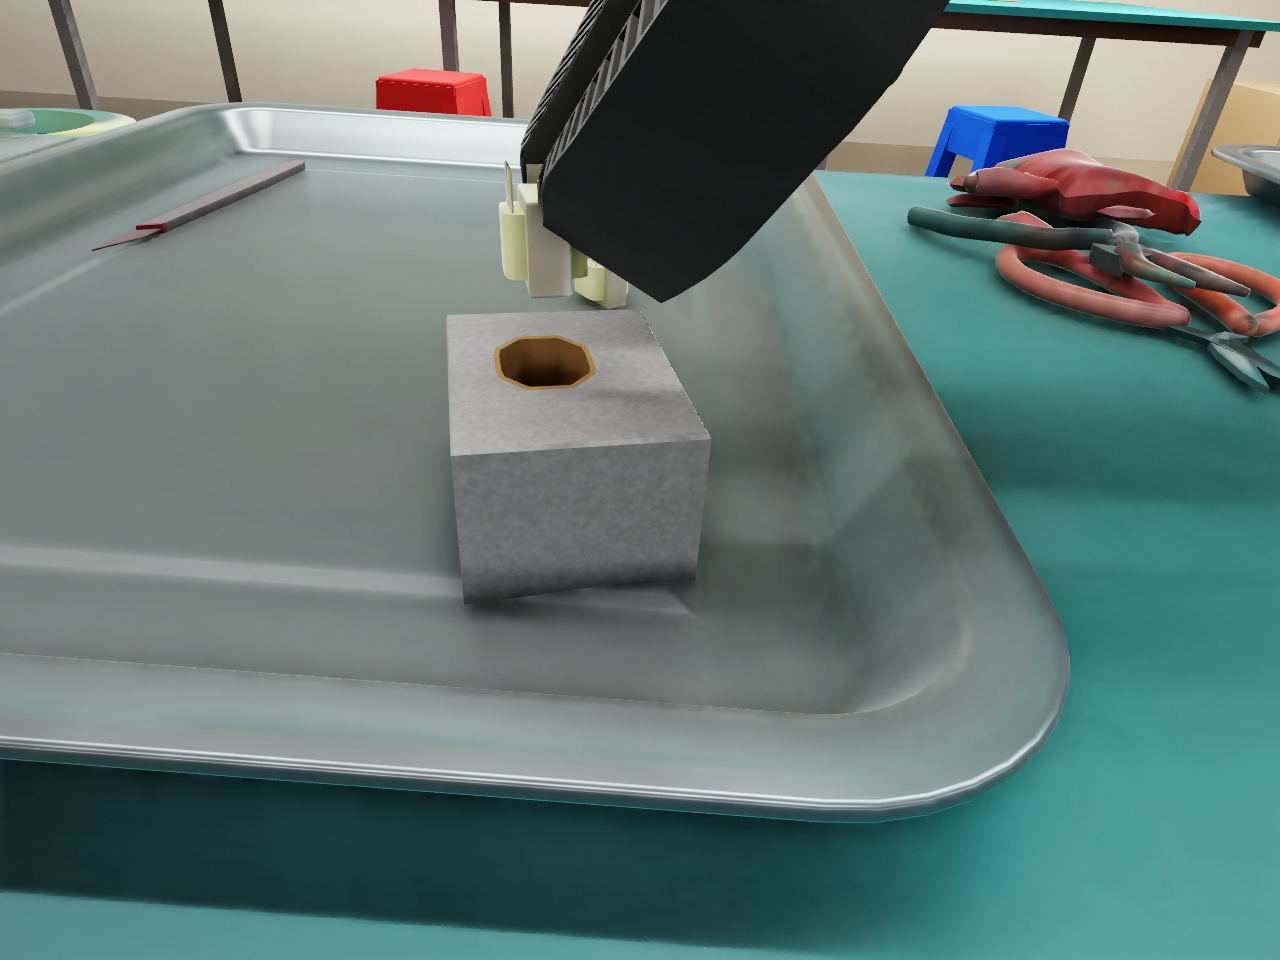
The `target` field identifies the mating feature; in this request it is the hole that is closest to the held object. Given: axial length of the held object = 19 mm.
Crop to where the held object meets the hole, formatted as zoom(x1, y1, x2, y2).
zoom(360, 160, 680, 480)
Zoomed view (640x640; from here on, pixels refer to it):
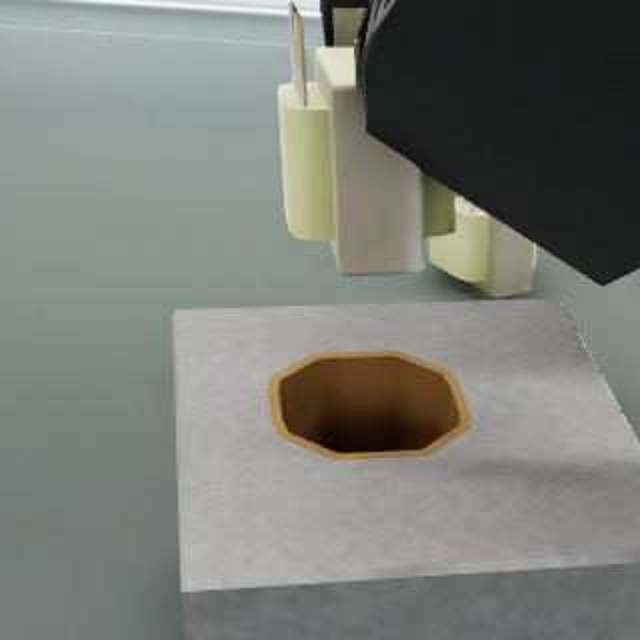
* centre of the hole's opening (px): (368, 401)
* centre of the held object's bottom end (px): (370, 248)
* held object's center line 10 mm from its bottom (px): (366, 123)
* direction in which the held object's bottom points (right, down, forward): [-0.02, 0.88, 0.48]
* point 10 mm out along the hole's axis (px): (366, 294)
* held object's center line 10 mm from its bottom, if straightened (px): (369, 126)

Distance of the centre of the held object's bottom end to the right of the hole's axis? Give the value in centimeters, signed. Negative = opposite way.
0.04

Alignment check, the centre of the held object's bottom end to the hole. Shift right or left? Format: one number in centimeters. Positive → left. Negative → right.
0.04

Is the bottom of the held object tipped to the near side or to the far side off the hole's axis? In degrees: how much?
5° to the near side

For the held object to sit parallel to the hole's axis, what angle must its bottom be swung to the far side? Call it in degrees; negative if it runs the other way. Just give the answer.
5

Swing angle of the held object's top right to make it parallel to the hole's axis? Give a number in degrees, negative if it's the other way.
1

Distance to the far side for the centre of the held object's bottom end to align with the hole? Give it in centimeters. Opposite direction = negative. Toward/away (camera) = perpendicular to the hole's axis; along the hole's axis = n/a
0.15

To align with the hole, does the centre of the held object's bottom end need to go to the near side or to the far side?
far side

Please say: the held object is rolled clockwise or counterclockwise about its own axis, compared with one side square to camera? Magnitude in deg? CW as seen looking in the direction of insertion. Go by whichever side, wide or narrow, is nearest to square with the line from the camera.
6° counterclockwise
